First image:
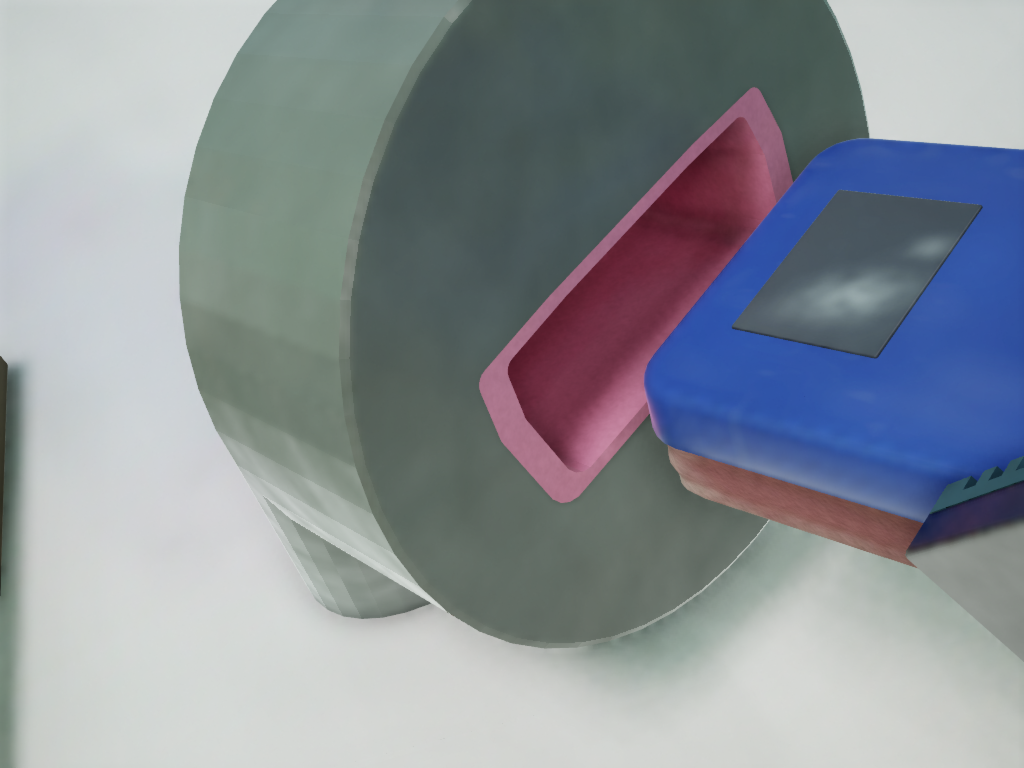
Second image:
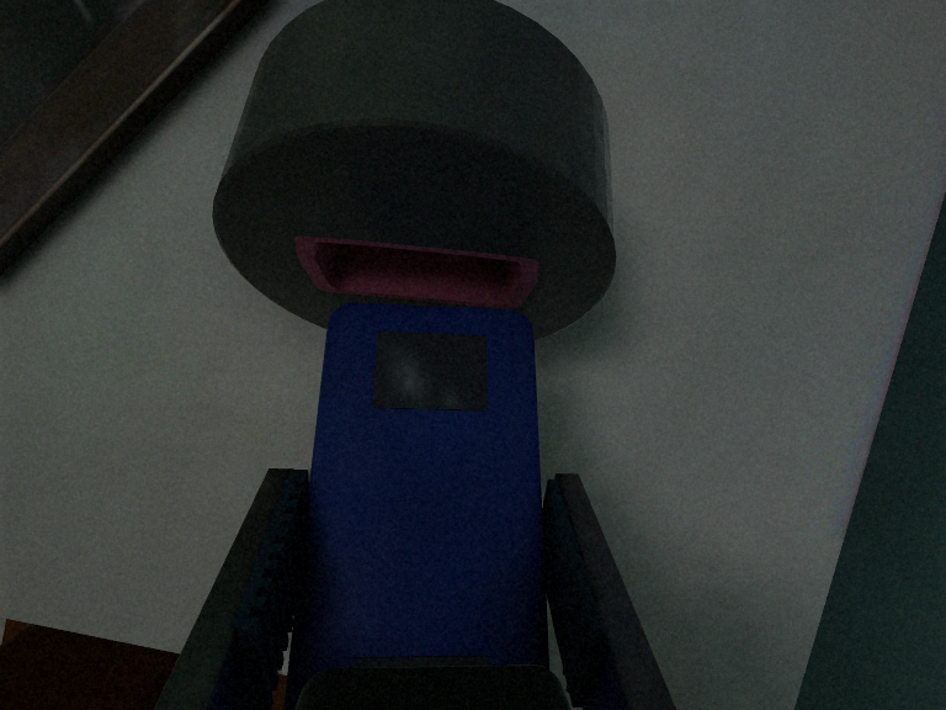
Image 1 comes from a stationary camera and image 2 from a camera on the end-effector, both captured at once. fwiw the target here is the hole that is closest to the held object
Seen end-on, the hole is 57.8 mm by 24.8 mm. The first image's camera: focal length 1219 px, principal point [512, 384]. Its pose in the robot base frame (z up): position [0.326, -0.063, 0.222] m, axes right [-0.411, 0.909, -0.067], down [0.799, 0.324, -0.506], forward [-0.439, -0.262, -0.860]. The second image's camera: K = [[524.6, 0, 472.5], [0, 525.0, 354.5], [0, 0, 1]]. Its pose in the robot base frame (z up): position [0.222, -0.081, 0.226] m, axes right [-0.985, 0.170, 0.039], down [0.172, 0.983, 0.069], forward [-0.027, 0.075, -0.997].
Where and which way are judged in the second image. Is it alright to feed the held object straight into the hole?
No. Tilt the held object's back end 4° to the left, pivoting on its leading end. Shift the held object 5.3 mm to the left and 4.5 mm nearer to the camera. Then push it straight in.
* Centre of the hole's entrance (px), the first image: [659, 294]
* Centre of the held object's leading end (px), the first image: [747, 309]
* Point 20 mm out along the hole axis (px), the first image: [770, 320]
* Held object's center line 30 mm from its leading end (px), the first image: [946, 347]
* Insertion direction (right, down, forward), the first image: [-0.65, -0.23, 0.72]
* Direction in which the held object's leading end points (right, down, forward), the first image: [-0.70, -0.20, 0.68]
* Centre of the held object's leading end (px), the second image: [432, 318]
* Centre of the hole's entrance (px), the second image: [418, 275]
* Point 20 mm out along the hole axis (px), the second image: [410, 338]
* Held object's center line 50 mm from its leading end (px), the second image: [426, 498]
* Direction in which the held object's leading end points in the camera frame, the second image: [0.00, -0.93, 0.37]
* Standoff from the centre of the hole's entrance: 10.8 mm
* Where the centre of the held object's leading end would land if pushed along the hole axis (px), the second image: [436, 286]
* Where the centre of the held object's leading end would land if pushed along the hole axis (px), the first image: [690, 295]

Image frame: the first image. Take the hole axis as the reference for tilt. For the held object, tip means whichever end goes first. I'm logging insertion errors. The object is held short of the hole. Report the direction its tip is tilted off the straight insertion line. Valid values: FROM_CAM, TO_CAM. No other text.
TO_CAM
